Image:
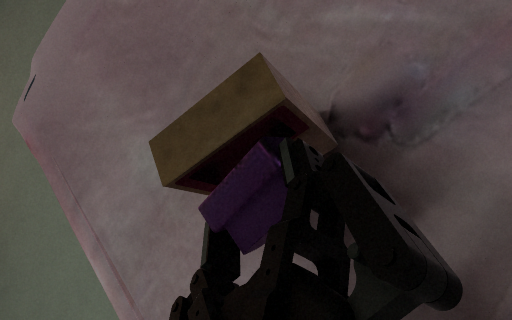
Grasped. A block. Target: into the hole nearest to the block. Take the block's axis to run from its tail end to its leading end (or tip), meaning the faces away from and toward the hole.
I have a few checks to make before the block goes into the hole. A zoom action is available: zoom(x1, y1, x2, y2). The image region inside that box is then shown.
zoom(160, 60, 370, 270)
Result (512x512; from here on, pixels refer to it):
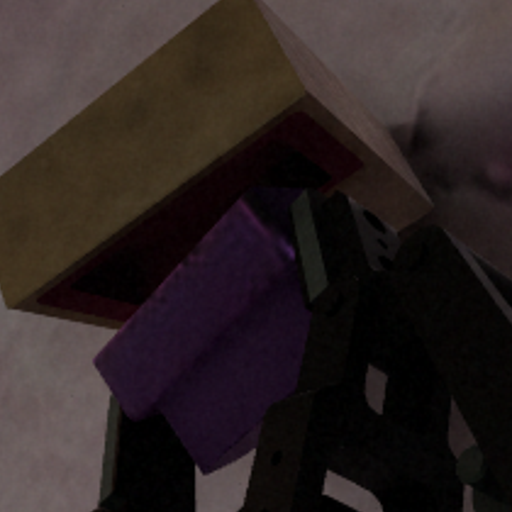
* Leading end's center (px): x=202, y=275
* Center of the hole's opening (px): x=203, y=231
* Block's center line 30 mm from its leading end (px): x=274, y=373
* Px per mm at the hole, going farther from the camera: 1.8
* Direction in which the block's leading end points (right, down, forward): [-0.57, -0.75, 0.34]
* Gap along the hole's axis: 11 mm
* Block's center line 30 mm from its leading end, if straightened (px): x=251, y=384
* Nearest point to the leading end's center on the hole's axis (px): x=219, y=267
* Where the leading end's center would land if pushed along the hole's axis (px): x=187, y=240
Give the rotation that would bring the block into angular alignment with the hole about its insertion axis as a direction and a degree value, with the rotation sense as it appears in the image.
clockwise 11 deg
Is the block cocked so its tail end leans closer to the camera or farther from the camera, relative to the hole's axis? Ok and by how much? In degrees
Farther, 5°
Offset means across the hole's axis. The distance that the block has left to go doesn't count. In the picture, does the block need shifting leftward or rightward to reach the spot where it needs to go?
It needs shifting rightward.
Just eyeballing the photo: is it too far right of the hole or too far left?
It's too far left.
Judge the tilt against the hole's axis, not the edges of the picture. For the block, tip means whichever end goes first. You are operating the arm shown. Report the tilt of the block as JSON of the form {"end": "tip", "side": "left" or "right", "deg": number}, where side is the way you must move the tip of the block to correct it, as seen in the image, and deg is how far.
{"end": "tip", "side": "right", "deg": 11}
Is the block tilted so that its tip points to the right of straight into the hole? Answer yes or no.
no
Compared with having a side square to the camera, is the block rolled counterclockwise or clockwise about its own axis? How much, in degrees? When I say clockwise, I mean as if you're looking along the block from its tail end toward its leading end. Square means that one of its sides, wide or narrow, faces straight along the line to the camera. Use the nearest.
Counterclockwise, 30°
